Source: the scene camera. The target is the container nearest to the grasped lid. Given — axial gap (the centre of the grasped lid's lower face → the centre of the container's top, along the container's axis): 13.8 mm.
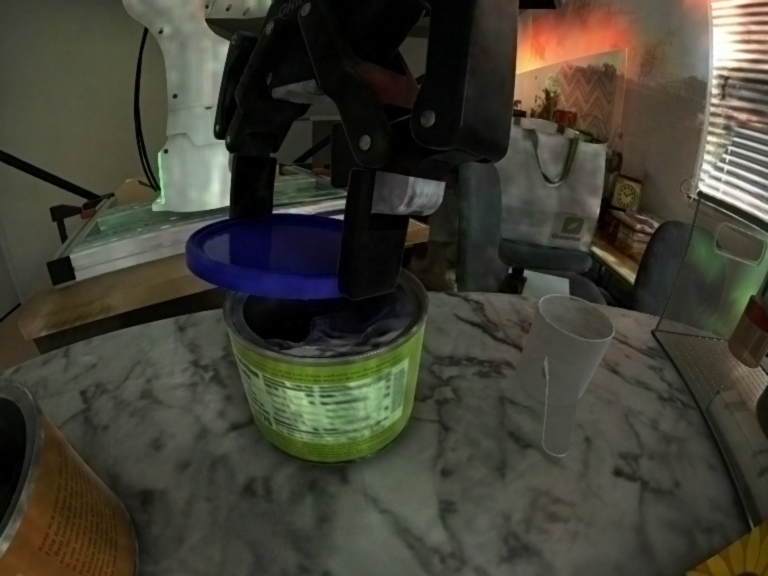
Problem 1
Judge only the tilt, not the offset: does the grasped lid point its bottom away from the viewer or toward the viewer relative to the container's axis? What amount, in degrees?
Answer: toward, 5°
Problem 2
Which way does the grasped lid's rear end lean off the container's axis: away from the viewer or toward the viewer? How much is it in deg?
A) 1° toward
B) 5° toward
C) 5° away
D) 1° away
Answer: C
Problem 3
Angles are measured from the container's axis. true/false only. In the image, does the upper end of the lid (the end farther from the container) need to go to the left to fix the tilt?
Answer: true
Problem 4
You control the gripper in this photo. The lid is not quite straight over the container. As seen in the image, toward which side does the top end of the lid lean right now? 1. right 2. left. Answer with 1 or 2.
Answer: 1
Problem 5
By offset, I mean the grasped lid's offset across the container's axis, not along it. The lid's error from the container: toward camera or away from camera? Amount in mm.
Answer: Away from camera, 8 mm.
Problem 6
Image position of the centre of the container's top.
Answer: (325, 291)
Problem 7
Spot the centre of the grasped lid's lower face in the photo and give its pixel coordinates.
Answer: (293, 253)
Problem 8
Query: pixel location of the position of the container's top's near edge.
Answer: (336, 360)
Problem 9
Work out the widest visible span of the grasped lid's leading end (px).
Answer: 215 px
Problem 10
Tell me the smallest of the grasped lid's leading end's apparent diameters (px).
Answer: 73 px
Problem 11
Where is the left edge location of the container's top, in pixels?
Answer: (223, 298)
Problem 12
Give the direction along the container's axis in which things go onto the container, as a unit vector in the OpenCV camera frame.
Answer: [-0.05, 0.87, 0.48]
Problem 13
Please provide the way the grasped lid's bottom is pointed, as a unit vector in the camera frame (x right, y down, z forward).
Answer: [-0.14, 0.91, 0.39]
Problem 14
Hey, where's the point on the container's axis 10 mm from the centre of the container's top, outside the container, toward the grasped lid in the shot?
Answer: (324, 269)
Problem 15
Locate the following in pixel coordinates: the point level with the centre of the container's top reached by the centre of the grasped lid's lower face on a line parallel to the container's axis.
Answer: (296, 283)
